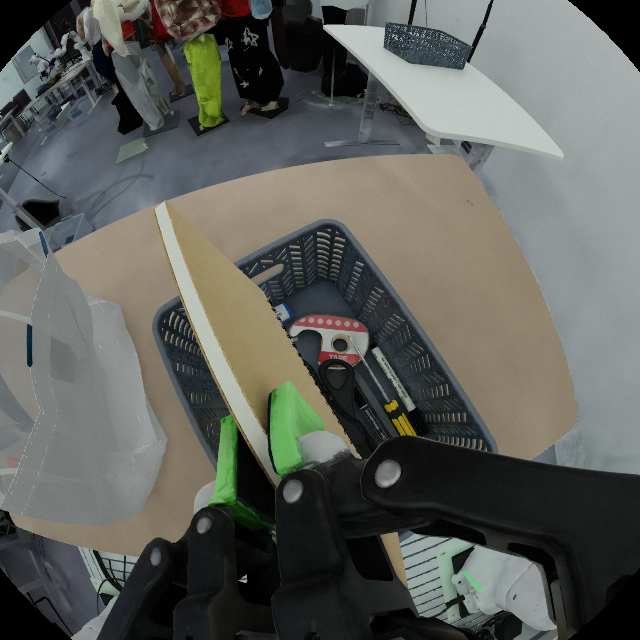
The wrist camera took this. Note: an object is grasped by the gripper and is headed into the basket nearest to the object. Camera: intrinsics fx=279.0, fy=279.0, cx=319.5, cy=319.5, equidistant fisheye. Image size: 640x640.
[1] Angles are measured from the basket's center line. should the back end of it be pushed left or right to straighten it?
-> right
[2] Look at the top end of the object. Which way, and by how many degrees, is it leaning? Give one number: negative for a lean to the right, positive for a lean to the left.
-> +10°
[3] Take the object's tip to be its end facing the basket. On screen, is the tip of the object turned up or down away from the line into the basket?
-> up
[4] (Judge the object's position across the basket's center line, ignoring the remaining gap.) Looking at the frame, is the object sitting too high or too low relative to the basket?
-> Too low
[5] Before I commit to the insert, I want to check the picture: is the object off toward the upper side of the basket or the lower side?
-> It's off toward the lower side in the picture.
